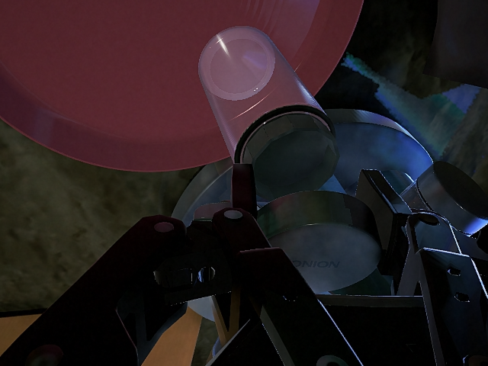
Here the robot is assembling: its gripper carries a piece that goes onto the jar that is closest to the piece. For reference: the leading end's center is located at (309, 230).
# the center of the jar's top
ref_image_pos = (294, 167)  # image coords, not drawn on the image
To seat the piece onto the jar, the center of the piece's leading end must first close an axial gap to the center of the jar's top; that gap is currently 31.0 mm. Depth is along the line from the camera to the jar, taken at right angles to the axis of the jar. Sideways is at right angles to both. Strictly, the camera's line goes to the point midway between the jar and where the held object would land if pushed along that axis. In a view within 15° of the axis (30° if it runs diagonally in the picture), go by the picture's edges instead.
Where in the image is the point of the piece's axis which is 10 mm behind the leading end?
(313, 256)

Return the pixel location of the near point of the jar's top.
(277, 134)

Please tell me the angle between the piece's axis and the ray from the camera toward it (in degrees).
56°

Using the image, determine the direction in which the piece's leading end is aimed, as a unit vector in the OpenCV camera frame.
[-0.02, -0.76, 0.65]

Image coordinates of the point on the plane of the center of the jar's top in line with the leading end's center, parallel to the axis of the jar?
(280, 173)

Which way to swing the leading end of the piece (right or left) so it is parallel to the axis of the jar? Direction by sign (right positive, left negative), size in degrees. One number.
-16

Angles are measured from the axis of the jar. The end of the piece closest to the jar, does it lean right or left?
It leans right.
